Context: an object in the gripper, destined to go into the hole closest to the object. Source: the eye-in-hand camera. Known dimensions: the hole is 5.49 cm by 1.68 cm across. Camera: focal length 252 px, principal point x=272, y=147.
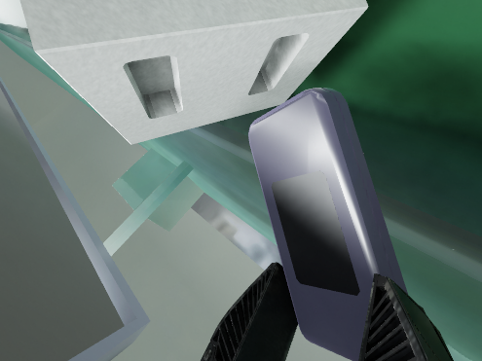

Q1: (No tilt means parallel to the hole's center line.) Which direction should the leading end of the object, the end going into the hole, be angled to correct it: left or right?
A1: left

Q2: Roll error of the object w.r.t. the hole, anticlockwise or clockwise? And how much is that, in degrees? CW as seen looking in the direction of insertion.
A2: 21° clockwise

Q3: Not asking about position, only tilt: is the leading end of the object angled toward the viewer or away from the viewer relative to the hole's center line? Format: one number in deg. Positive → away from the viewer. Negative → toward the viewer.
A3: 1

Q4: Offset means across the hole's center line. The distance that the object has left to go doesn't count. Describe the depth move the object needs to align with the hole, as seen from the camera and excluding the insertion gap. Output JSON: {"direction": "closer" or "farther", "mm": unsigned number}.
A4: {"direction": "farther", "mm": 3.8}

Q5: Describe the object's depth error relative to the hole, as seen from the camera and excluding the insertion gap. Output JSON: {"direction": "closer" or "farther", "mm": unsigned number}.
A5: {"direction": "closer", "mm": 3.8}
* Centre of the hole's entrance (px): x=273, y=69
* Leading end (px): x=286, y=105
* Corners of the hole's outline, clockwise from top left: x=275, y=37, x=312, y=31, x=272, y=89, x=246, y=96
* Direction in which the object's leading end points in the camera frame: [-0.27, -0.96, 0.11]
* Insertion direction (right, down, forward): [-0.35, -0.93, 0.10]

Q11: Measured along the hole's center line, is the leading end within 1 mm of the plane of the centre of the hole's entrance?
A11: No
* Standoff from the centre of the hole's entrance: 20.0 mm
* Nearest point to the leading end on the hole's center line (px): x=288, y=107
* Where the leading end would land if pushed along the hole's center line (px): x=271, y=67
